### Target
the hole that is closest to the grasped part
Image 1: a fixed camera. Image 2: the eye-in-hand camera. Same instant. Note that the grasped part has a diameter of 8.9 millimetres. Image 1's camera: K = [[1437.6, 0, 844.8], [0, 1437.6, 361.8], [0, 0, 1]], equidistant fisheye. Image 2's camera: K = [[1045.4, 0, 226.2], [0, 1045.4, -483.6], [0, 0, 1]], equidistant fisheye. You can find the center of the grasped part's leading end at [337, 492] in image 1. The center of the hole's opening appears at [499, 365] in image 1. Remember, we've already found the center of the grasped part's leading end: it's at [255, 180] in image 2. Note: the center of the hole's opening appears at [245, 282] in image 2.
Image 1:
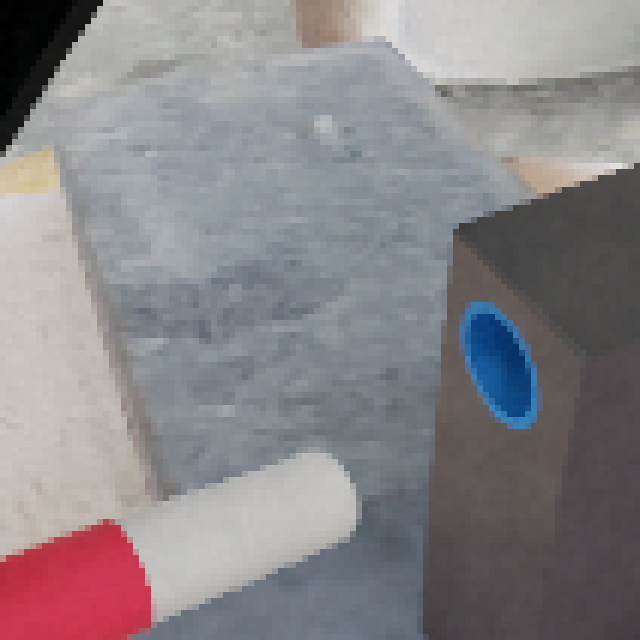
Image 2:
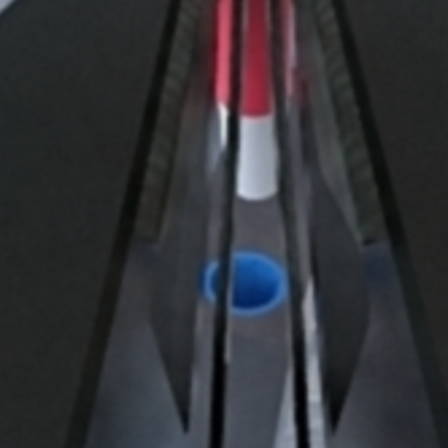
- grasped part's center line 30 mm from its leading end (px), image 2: [253, 39]
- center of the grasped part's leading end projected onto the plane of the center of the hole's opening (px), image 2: [247, 252]
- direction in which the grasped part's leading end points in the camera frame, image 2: [0.03, 0.94, 0.33]
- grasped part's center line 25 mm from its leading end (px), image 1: [73, 595]
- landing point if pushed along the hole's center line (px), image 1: [499, 418]
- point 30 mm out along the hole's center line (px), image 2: [259, 146]
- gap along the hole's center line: 17 mm
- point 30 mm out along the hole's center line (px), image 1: [191, 500]

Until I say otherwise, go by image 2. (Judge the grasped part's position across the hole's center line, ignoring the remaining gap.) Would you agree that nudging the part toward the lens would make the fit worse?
No

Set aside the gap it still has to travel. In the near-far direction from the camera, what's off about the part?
It's too far from the camera.

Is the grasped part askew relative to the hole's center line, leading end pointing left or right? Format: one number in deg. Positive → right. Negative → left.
3

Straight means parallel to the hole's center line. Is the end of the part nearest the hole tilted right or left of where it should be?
right

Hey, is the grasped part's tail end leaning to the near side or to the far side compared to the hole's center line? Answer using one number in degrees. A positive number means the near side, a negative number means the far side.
8

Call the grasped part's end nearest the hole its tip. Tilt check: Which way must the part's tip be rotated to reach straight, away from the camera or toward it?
The tip must be rotated 8° toward the camera.

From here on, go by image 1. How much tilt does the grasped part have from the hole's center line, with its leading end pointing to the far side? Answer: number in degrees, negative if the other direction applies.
8

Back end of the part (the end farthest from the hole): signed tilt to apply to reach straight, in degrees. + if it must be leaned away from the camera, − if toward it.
8°
